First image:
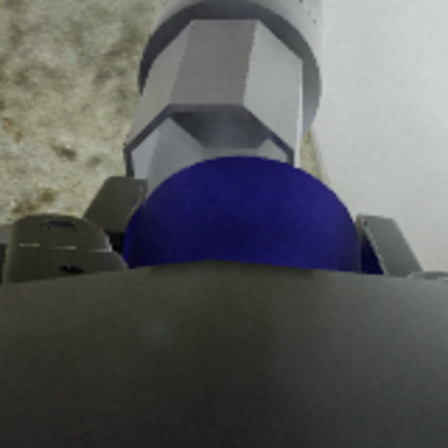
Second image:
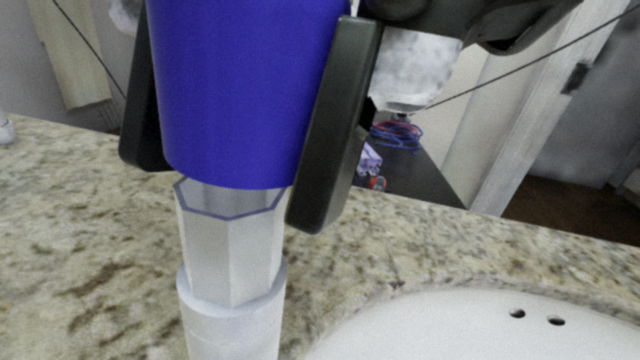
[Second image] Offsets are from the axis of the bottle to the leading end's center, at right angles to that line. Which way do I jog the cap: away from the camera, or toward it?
away
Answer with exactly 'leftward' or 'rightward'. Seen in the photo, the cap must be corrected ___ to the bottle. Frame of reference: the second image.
leftward
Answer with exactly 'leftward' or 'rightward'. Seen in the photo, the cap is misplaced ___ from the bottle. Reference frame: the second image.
rightward
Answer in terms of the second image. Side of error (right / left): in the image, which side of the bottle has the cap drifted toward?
Right
